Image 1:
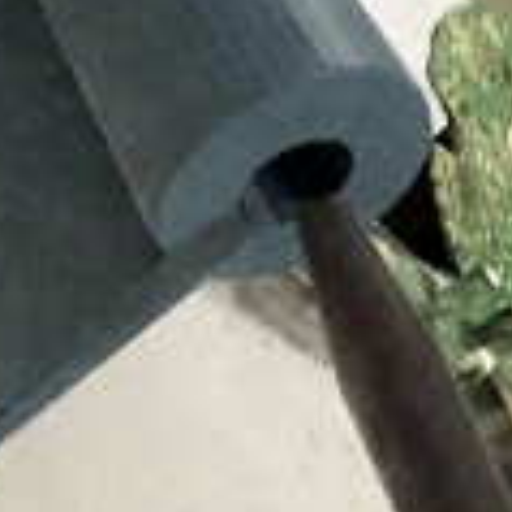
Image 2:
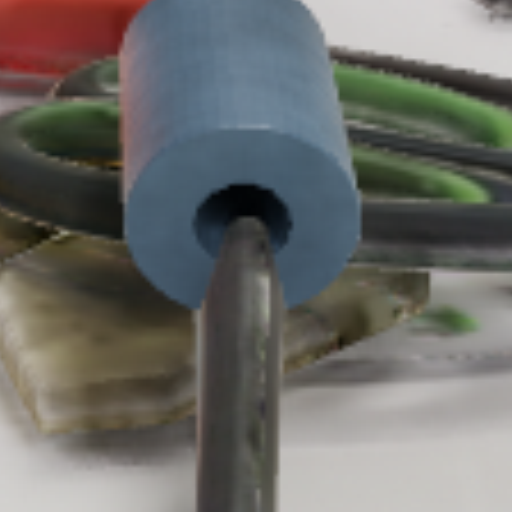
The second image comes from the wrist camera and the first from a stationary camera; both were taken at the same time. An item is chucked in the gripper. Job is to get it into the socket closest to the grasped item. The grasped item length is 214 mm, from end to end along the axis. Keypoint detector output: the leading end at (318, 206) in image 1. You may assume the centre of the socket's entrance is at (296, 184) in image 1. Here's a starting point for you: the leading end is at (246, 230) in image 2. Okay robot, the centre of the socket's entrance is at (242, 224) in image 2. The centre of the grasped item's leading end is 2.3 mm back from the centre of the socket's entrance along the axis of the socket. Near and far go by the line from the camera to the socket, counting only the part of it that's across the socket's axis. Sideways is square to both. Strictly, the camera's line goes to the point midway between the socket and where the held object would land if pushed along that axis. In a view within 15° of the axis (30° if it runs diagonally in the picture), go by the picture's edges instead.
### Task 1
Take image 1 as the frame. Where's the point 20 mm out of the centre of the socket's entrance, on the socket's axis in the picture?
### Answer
(446, 441)
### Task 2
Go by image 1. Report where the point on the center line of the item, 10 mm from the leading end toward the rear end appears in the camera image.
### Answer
(371, 335)
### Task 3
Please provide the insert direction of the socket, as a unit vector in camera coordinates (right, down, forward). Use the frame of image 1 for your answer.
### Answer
[-0.30, -0.74, 0.60]
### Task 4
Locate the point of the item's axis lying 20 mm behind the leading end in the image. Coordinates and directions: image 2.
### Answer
(240, 358)
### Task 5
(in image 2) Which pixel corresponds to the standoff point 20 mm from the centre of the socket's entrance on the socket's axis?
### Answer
(254, 329)
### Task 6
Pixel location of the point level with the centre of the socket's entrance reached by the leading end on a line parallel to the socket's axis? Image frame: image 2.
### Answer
(245, 219)
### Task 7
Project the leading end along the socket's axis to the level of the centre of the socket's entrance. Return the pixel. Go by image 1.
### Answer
(303, 181)
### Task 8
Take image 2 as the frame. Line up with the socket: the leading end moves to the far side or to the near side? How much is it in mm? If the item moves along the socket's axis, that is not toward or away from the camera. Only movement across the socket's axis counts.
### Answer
Far side, 0.4 mm
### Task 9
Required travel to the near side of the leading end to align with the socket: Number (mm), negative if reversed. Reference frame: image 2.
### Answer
-0.4
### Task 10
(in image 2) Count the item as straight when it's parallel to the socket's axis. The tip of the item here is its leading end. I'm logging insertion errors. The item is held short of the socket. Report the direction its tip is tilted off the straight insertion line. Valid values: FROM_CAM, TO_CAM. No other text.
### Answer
TO_CAM
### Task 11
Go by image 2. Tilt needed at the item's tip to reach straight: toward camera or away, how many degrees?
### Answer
Away, 5.4°
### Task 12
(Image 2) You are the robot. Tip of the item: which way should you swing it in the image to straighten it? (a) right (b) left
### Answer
b
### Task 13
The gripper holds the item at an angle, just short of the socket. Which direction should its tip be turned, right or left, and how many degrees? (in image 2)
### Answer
Left, 4.4 degrees
